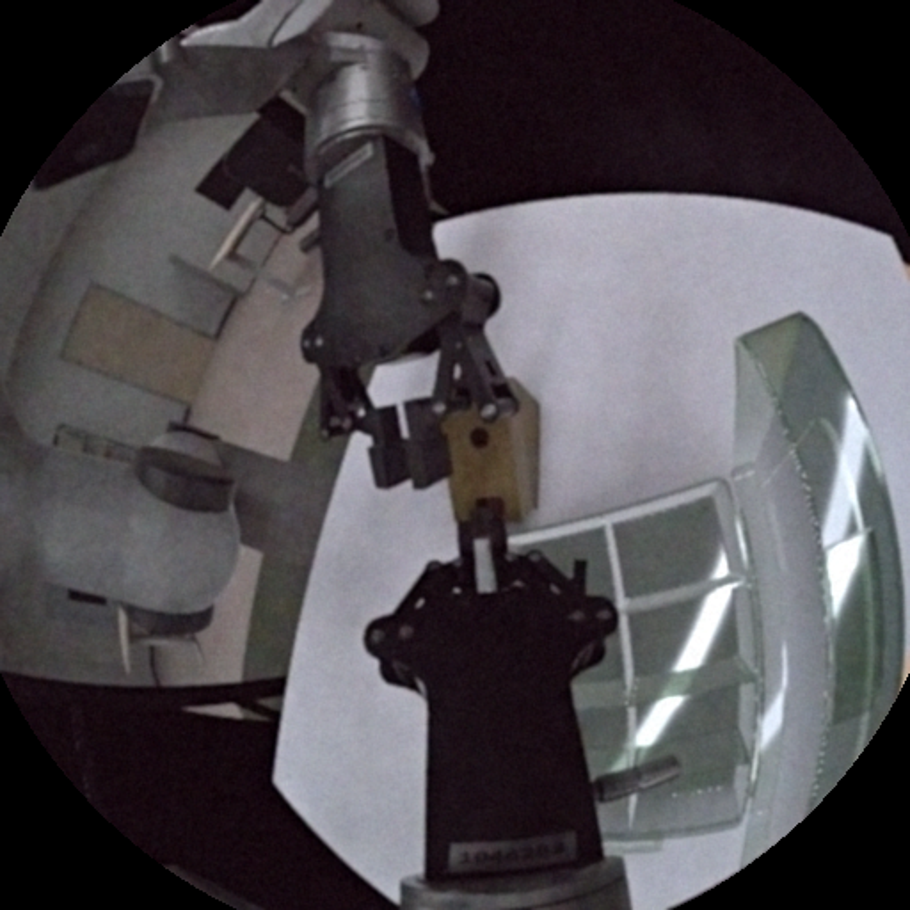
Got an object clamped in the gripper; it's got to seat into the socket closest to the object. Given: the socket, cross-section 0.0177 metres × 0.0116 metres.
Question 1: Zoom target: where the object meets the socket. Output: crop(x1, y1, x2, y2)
crop(390, 440, 570, 620)
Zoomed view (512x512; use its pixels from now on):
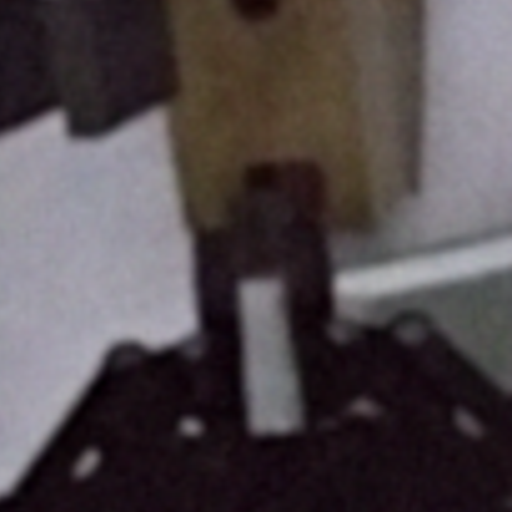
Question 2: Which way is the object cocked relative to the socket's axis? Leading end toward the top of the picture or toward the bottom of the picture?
up
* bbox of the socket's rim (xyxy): [241, 160, 330, 217]
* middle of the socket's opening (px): (285, 189)
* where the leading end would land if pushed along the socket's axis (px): (272, 191)
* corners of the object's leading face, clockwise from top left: (217, 195), (285, 187), (289, 220), (221, 228)
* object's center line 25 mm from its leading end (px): (261, 274)
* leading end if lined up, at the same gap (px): (266, 206)
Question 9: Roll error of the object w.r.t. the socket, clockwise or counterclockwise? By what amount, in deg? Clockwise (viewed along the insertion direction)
clockwise, 4°
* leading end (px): (253, 208)
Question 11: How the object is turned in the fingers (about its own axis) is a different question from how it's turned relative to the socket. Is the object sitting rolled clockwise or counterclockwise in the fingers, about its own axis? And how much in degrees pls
counterclockwise, 2°
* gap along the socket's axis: 10 mm
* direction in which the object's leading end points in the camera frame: [0.01, -0.29, 0.96]
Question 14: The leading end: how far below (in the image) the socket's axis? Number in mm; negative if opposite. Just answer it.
1
